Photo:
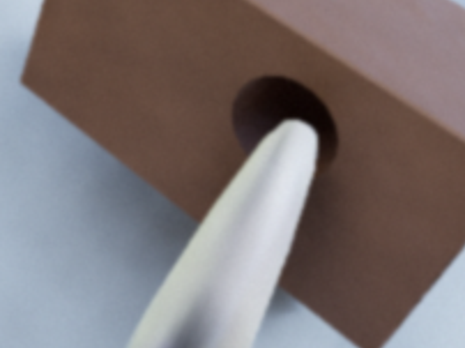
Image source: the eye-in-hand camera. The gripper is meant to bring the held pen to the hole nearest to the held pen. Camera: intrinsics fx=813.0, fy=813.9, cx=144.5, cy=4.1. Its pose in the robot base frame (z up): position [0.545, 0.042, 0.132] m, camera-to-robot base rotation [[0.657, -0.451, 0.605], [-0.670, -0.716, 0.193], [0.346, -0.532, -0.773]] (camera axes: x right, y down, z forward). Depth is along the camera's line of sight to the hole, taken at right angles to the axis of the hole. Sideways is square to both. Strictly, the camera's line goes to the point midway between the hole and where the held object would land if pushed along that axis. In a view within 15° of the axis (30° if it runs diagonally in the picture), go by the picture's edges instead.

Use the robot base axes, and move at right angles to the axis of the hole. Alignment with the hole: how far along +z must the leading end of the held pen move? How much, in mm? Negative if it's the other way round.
-4
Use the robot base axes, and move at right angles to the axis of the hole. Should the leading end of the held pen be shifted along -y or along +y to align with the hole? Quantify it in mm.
1 mm +y
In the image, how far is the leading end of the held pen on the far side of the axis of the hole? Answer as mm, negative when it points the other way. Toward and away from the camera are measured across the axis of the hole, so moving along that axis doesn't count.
-4
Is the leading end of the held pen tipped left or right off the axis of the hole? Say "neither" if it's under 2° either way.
Left
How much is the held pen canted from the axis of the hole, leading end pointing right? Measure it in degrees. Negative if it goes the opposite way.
-12
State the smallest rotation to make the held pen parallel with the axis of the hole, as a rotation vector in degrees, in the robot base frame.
[-3, 12, -13]
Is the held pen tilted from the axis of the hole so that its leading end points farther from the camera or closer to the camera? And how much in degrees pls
13° closer
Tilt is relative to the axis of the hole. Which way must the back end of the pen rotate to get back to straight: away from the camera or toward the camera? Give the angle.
Toward the camera, 13°
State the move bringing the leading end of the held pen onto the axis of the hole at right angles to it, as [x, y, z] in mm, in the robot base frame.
[-1.0, 1.3, -4.2]
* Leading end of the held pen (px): [300, 130]
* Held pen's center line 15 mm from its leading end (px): [248, 232]
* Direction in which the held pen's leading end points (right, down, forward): [0.48, -0.59, 0.65]
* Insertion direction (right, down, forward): [0.56, -0.32, 0.77]
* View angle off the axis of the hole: 38°
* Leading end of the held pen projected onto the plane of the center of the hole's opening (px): [312, 118]
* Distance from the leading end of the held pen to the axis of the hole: 5 mm
